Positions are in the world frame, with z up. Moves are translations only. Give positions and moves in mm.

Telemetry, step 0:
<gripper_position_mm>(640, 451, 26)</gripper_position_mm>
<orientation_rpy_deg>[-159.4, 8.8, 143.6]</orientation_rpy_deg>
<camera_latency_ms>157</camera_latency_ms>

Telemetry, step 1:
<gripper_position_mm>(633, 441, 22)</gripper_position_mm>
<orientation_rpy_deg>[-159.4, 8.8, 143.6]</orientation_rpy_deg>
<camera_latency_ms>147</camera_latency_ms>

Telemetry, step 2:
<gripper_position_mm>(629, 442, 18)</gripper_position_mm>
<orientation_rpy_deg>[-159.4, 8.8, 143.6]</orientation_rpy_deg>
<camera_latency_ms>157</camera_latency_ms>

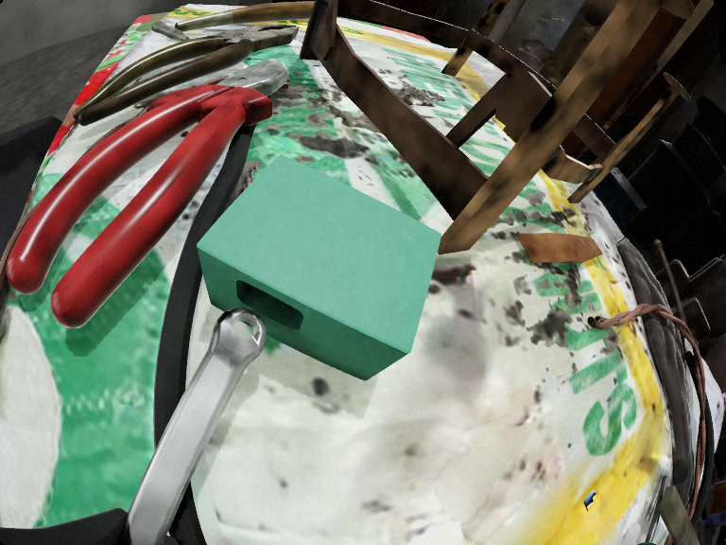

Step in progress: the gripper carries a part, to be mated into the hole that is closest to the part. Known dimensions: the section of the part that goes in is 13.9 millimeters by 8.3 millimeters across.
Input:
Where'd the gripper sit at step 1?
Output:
(633, 441, 22)
